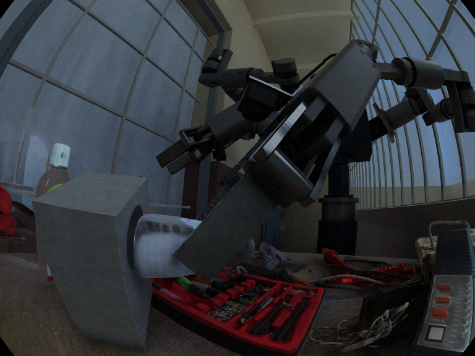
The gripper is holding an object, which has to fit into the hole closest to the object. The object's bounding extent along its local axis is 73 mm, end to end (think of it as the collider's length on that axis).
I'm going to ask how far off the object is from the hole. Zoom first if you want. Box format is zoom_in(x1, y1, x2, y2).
zoom_in(70, 136, 290, 356)
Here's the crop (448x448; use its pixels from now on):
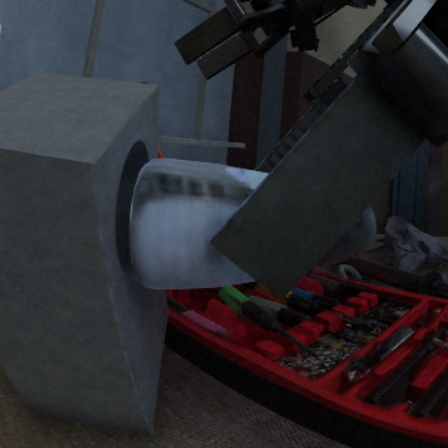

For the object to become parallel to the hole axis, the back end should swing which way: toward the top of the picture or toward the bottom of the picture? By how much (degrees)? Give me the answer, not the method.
down, 0.8°

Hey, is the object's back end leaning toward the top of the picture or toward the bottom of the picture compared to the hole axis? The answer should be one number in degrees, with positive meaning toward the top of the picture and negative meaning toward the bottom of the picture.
0.8

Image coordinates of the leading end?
(144, 221)

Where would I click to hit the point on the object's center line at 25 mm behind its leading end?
(223, 228)

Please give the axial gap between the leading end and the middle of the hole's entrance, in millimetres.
2.9 mm

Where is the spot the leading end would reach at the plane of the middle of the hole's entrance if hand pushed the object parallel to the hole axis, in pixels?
(135, 220)
